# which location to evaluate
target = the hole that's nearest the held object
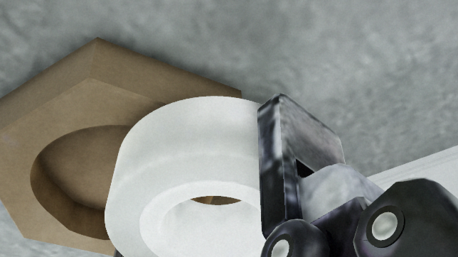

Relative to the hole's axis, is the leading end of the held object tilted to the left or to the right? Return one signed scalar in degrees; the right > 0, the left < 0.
+4
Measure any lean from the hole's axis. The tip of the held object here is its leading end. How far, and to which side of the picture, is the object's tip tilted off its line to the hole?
4° to the right
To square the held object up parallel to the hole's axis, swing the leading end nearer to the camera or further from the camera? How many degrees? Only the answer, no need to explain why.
nearer, 3°
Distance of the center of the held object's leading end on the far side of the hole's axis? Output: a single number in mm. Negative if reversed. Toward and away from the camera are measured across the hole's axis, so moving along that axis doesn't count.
-18.1
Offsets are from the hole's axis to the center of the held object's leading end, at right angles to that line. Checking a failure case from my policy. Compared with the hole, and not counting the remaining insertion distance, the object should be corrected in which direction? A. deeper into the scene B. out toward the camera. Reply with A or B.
A
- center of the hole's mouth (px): (123, 190)
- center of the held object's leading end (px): (214, 175)
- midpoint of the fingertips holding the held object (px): (219, 176)
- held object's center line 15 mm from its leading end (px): (212, 218)
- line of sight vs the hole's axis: 52°
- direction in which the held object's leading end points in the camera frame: [0.00, -0.69, 0.72]
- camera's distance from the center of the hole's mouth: 15.6 cm
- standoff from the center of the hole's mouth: 8.2 mm
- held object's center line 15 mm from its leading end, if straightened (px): (217, 220)
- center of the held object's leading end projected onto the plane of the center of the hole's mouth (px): (213, 153)
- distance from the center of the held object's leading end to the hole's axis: 31.5 mm
